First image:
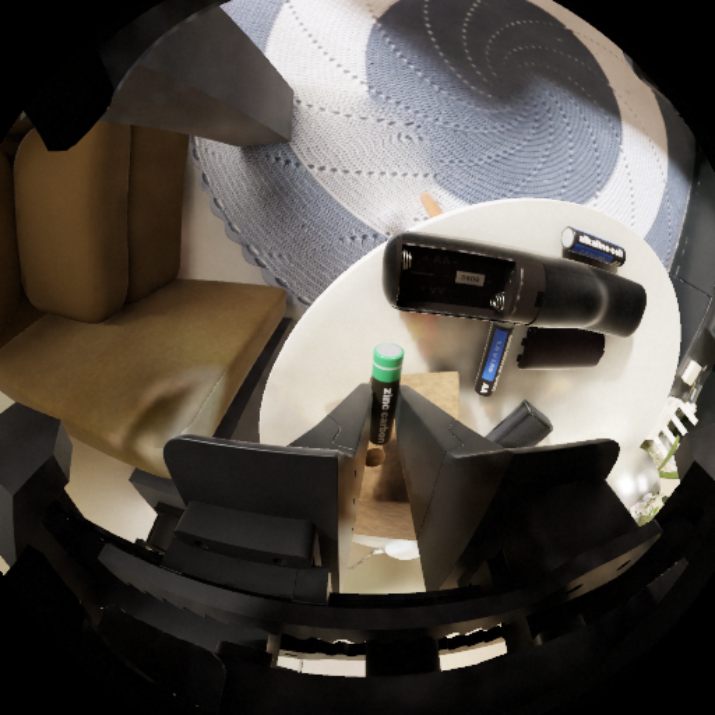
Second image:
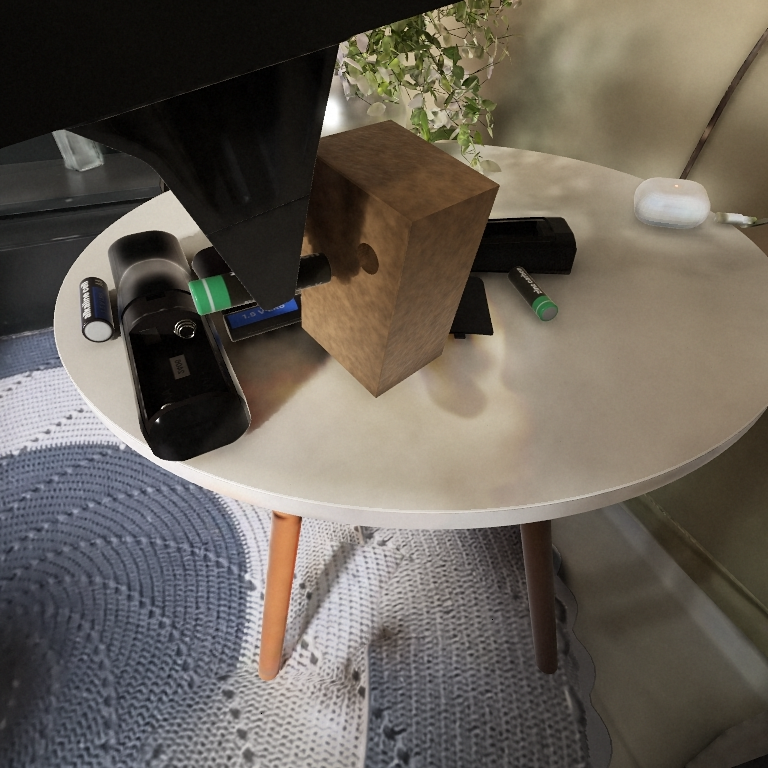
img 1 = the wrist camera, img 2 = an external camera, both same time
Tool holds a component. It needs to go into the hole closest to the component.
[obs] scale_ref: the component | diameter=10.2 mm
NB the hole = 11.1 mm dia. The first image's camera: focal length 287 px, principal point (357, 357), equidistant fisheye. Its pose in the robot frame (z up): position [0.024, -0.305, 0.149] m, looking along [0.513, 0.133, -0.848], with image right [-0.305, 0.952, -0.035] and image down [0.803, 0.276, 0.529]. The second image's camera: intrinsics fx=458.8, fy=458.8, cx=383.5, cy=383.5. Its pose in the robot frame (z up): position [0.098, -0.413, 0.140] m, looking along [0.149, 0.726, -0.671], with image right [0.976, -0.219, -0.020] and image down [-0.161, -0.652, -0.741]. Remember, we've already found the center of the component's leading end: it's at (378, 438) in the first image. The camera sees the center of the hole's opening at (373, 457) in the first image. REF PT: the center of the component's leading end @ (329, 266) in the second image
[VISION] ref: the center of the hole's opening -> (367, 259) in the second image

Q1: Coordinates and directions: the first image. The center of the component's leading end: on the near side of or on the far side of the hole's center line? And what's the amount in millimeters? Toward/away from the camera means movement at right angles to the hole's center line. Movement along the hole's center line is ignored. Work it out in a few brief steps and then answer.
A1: The first image: leading end at (378, 438), hole at (373, 457)
The second image: leading end at (329, 266), hole at (367, 259)
Let g be the gap along the axis, d the offset away from the first image's camera, and s the offset to the right in the first image
s ≈ 4.6 mm
In the first image it looks 7.1 mm out along the axis: 0.63 g + 0.77 d - 0.02 s = 7.1
In the second image it looks -3.0 mm across the axis (down is positive): 0.93 d - 0.38 s = -3.0
Solving: g = 13.1 mm, d = -1.3 mm
Answer: 1.3 mm to the near side
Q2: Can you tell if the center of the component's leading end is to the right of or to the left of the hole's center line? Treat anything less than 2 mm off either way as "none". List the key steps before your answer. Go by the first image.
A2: Leading end at (378, 438), hole at (373, 457)
Gap along the axis ≈ 13.0 mm
Pushed straight in, it lands at (383, 456)
Its miss has a component of 10.1 px right
Scale that way ≈ 2.19 px/mm
Offset = 10.1 / 2.19 = 4.6 mm
Answer: right
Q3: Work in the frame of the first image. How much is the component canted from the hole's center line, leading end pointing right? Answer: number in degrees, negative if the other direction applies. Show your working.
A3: Leading end at (378, 438)
30 mm back along its center line: (385, 383)
If it were straight, that would be at (364, 383)
The difference has a component of 20.4 px right
At about 2.79 px/mm, that's 20.4 / 2.79 = 7.3 mm
Its back end leans asin(7.3 / 30) = 14° that way, so its leading end points left
Answer: -14
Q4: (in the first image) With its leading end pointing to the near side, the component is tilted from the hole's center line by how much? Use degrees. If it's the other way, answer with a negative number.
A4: -5
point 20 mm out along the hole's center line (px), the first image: (364, 428)
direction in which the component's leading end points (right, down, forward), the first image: [-0.03, 0.83, 0.55]
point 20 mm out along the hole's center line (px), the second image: (321, 279)
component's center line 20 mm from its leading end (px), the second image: (271, 280)
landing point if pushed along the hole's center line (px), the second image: (358, 253)
